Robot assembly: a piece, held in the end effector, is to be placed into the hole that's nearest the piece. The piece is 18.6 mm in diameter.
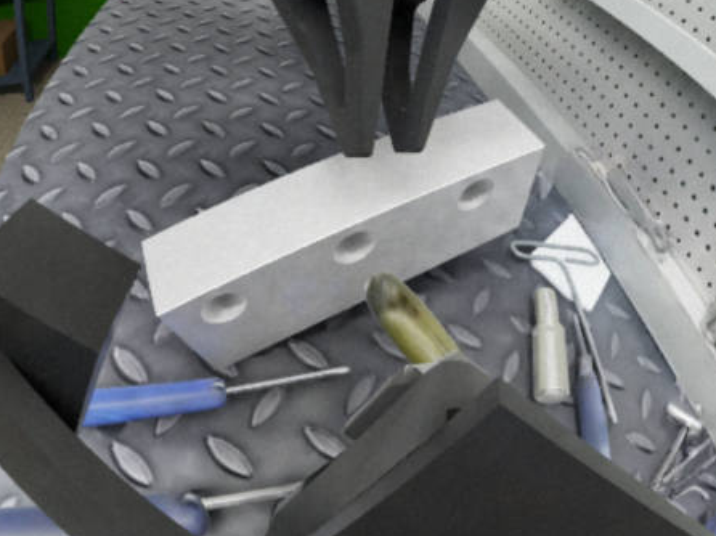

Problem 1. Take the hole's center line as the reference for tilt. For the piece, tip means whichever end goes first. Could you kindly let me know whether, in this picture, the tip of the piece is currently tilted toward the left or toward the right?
The tip is tilted toward the left.

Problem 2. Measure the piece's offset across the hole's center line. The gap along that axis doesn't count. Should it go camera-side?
Yes.

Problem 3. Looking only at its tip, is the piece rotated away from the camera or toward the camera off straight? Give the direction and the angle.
Toward the camera, 3°

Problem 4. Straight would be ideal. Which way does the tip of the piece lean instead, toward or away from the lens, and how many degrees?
Toward the lens, 3°

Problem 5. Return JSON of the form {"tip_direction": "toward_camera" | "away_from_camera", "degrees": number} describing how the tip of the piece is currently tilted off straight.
{"tip_direction": "toward_camera", "degrees": 3}
